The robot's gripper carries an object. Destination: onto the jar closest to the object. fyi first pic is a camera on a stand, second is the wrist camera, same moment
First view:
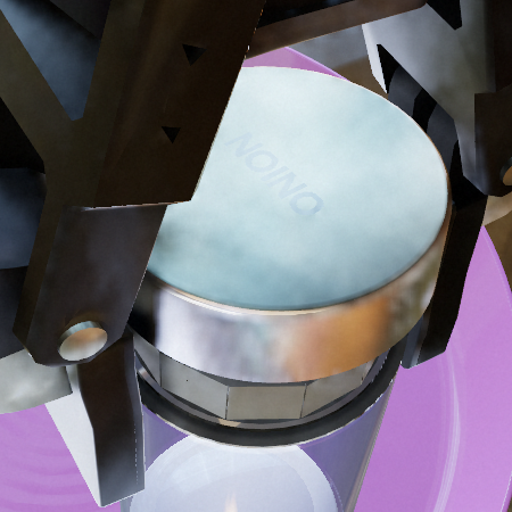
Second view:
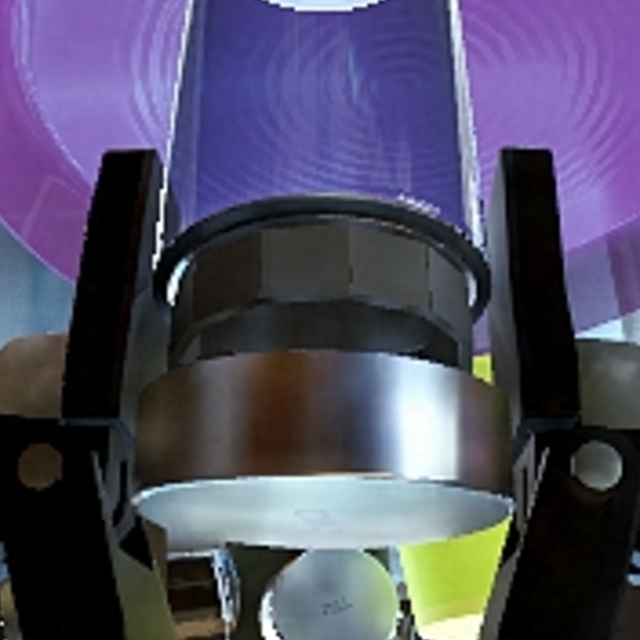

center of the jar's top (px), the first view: [262, 266]
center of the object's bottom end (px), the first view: [271, 247]
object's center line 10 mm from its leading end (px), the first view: [274, 191]
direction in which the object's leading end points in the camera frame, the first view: [-0.09, 0.66, 0.74]
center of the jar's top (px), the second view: [323, 371]
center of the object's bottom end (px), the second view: [323, 414]
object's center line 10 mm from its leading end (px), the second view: [323, 498]
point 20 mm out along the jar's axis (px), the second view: [326, 528]
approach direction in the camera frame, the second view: [-0.06, -0.82, 0.56]
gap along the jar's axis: 7 mm
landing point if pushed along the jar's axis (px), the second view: [323, 365]
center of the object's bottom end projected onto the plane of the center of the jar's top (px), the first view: [267, 275]
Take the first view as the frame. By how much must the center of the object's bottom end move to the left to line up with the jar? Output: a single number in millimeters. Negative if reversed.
1
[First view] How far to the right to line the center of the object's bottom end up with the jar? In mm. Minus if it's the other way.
-1
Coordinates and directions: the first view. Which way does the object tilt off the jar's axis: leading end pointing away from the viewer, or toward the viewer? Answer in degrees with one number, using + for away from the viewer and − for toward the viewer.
-7
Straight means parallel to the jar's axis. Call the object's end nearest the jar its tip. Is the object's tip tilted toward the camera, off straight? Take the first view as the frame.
Yes.
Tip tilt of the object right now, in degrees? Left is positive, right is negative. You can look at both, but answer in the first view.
-2°
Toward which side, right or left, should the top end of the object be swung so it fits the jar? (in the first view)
right
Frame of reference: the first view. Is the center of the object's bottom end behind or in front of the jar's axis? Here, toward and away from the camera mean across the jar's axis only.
in front
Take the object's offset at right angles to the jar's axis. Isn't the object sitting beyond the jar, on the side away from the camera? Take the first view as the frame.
No
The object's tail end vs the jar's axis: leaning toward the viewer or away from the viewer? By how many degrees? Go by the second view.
away, 7°
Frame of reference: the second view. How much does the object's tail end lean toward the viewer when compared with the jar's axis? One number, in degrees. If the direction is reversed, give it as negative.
-7
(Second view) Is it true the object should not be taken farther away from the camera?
No
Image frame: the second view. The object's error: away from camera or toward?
Toward the camera.
